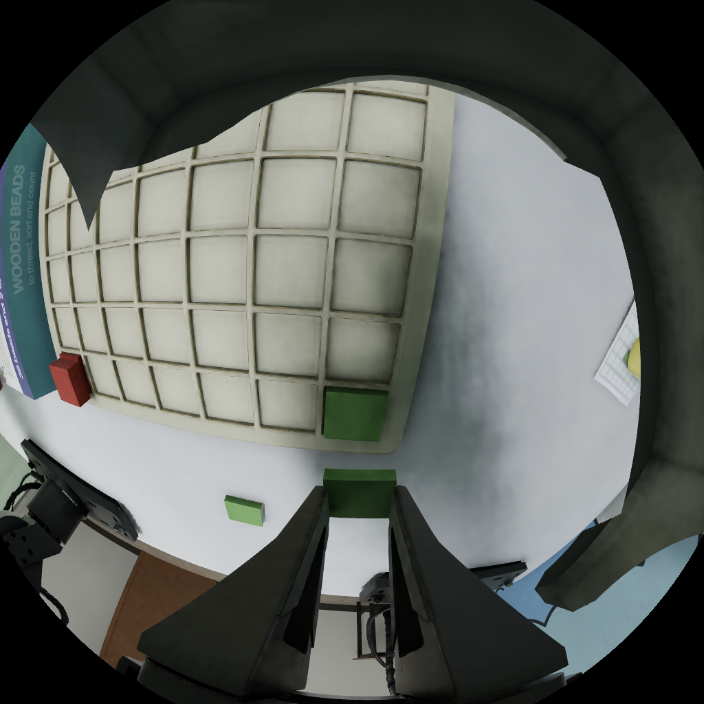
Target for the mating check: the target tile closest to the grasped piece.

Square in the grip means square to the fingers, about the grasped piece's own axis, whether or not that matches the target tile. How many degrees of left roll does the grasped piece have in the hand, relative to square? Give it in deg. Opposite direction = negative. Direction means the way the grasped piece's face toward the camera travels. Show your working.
Across its leading end, its midline runs from (326, 489) to (393, 490)
Square in the fingers, that would run from (326, 488) to (393, 490)
So it's rolled about 1° left
=> 1
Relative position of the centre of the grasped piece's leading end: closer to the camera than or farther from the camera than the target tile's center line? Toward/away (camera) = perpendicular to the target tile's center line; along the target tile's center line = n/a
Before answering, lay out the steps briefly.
Leading end at (360, 490), target tile at (354, 418)
Gap along the axis ≈ 26.6 mm
Pushed straight on, it lands at (358, 443)
Its miss has a component of 25.2 px farther from the camera
Scale that way ≈ 1.73 px/mm
Offset = 25.2 / 1.73 = 14.6 mm
=> Farther
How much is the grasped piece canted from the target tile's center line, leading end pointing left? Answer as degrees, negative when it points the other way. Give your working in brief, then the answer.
Leading end at (360, 490)
10 mm back along its center line: (359, 511)
If it were straight, that would be at (360, 511)
The difference has a component of 1.5 px left
At about 2.85 px/mm, that's 1.5 / 2.85 = 0.5 mm
Its back end leans asin(0.5 / 10) = 3° that way, so its leading end points right
=> -3
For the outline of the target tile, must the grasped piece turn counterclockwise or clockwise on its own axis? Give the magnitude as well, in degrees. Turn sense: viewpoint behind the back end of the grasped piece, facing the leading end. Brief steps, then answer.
Across its leading end, its midline runs from (326, 489) to (393, 490)
Matched to the target tile, that would run from (326, 487) to (392, 492)
So it's rolled about 6° counterclockwise
=> Clockwise, 6 degrees
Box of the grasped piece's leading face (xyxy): [324, 467, 396, 507]
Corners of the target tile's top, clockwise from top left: (325, 391), (389, 395), (379, 442), (323, 438)
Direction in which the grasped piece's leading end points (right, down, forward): [0.05, -0.40, 0.91]
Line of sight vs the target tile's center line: 38 degrees
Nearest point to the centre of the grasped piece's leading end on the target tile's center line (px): (355, 465)
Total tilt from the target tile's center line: 3 degrees
